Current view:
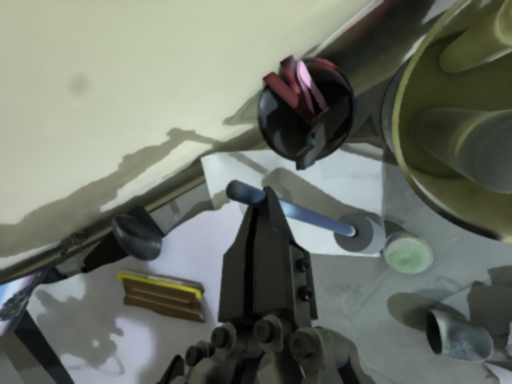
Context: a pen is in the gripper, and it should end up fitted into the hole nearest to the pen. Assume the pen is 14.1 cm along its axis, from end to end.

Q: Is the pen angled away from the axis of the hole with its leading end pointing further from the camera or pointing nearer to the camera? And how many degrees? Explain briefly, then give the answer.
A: Leading end at (350, 231)
50 mm back along its center line: (324, 222)
If it were straight, that would be at (328, 223)
The difference has a component of 4.5 px further from the camera
At about 1.44 px/mm, that's 4.5 / 1.44 = 3.1 mm
Its tail end leans asin(3.1 / 50) = 4° that way, so its leading end points nearer to the camera
=> Nearer, 4 degrees
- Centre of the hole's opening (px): (352, 232)
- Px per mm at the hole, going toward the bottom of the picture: 1.2
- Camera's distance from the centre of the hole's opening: 23.6 cm
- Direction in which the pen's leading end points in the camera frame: [0.62, 0.24, 0.75]
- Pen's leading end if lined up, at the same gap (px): (350, 231)
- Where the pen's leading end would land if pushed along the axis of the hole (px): (352, 232)
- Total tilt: 4 degrees
